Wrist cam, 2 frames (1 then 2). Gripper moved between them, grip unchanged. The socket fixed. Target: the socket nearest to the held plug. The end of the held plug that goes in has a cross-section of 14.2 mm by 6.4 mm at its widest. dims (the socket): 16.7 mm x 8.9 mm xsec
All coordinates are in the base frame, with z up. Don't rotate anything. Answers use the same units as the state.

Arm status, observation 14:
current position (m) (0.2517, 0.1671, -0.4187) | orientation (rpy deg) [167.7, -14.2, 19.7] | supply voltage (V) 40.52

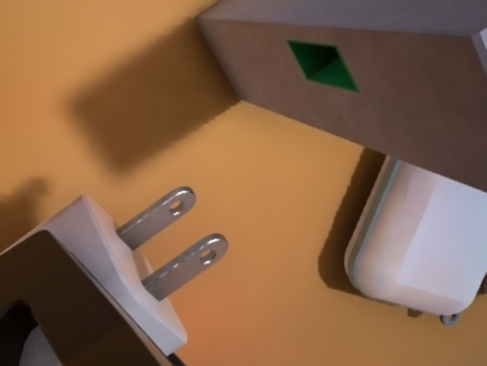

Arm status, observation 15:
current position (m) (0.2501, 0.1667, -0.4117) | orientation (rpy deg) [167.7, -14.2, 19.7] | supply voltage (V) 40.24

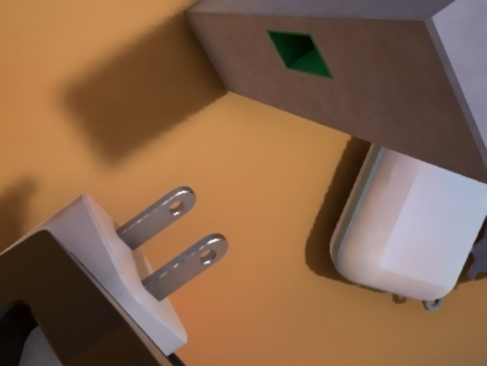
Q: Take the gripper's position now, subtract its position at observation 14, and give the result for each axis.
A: (-0.0016, -0.0004, 0.0070)
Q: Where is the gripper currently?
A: (0.2501, 0.1667, -0.4117)
